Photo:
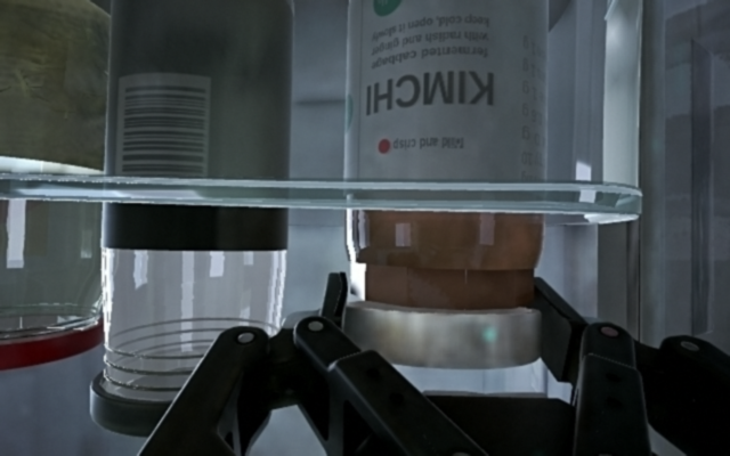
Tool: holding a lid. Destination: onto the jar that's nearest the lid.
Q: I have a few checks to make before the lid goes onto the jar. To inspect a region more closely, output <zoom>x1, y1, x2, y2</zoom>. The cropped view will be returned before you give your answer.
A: <zoom>260, 116, 600, 456</zoom>
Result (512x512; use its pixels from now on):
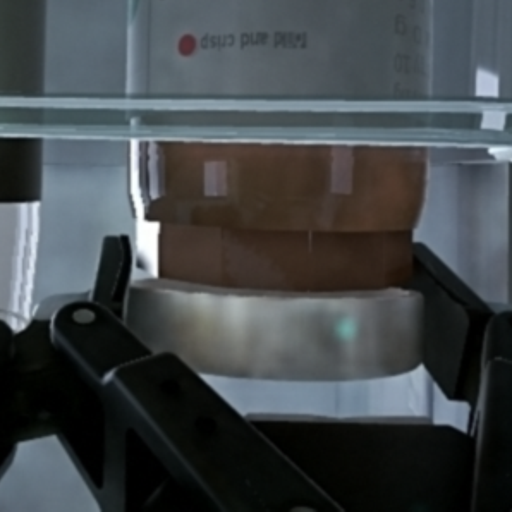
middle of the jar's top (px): [268, 269]
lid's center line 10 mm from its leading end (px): [264, 325]
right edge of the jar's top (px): [407, 275]
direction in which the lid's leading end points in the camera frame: [0.03, -0.99, 0.12]
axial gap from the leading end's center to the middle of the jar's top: 4.2 mm
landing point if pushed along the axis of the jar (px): [264, 268]

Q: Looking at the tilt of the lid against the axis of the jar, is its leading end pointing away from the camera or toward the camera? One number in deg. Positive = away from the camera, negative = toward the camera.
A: 5

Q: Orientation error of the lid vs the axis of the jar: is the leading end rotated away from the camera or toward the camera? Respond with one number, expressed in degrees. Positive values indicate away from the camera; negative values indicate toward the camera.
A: 5

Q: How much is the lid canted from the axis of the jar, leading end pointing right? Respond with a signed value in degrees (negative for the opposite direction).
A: -1

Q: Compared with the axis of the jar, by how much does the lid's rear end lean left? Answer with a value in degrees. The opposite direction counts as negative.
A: -1

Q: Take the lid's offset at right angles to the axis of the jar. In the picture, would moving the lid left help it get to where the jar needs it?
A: No

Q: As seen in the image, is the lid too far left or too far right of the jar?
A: Too far left

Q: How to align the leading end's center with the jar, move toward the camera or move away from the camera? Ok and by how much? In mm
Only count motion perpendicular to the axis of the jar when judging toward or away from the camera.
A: Unclear from this view: somewhere between 7.0 mm toward and 7.0 mm away. I'd look again from closer, or from another side.
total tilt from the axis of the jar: 5°
